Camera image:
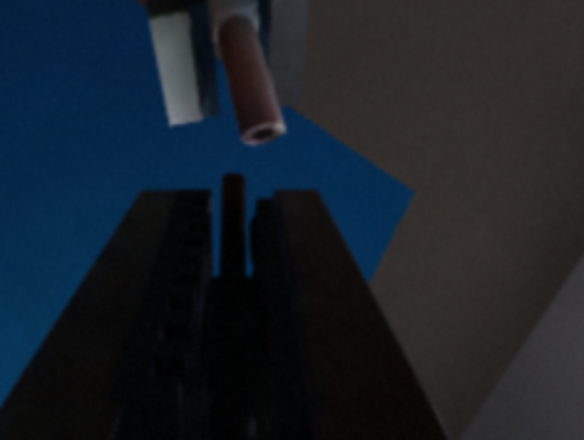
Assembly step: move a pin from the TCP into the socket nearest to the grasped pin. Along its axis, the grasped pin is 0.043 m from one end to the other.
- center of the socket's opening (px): (263, 133)
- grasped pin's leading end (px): (233, 176)
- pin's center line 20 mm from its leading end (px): (232, 322)
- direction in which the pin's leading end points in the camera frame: [0.00, -0.93, 0.37]
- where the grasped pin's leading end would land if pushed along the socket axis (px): (226, 137)
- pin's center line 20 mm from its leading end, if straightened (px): (262, 321)
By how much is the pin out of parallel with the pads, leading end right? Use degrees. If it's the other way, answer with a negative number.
0
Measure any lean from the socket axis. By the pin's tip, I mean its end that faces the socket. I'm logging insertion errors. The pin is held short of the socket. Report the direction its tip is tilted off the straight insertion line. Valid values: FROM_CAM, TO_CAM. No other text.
FROM_CAM
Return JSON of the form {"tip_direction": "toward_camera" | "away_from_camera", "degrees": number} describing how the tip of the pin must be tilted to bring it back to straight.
{"tip_direction": "toward_camera", "degrees": 3}
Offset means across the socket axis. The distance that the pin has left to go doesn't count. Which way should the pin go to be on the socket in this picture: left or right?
right
